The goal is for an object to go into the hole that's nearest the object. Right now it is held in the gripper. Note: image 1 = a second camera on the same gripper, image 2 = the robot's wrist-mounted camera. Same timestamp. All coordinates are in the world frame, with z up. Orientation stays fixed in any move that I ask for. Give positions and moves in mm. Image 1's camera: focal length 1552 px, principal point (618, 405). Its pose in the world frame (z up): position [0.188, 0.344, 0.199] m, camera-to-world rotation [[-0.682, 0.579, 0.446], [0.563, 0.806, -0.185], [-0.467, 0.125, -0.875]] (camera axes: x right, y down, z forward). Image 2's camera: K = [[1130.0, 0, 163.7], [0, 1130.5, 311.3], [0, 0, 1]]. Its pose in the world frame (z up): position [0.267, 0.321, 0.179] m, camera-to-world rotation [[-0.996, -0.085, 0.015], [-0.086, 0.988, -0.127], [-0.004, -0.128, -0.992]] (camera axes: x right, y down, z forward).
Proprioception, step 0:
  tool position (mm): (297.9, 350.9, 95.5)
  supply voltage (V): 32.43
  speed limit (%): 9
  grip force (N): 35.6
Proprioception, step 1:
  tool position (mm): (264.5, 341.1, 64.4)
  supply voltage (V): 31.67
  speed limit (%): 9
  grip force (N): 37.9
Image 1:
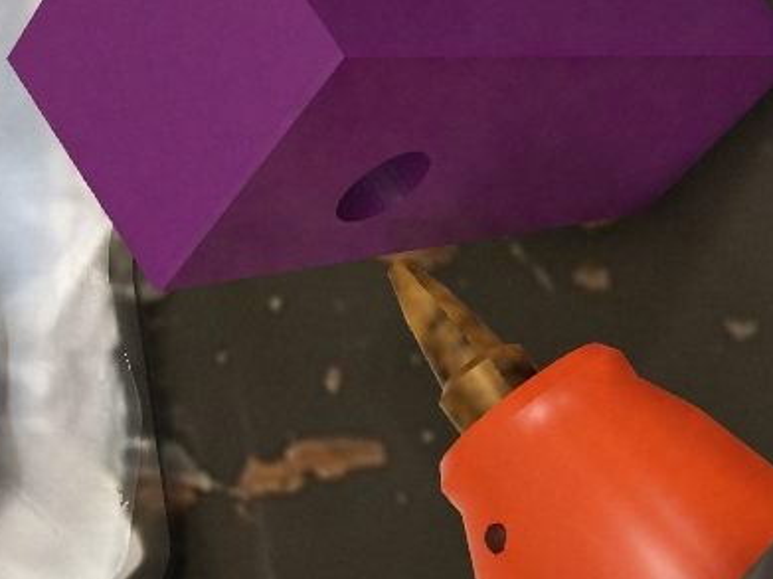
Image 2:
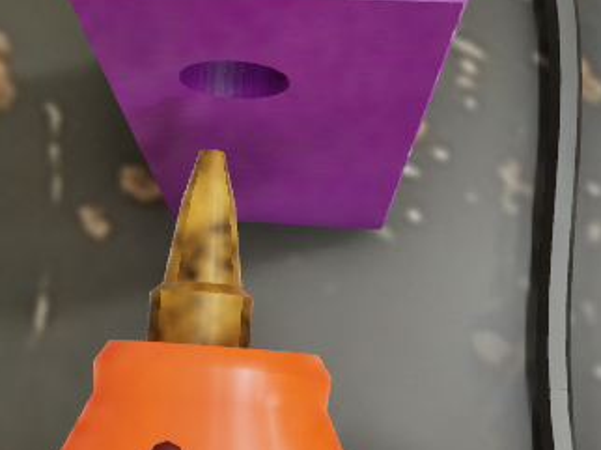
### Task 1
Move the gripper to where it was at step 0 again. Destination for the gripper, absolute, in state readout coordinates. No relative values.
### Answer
(297.9, 350.9, 95.5)
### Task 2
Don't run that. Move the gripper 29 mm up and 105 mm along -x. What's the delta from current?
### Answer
(-105.0, 0.0, 29.0)
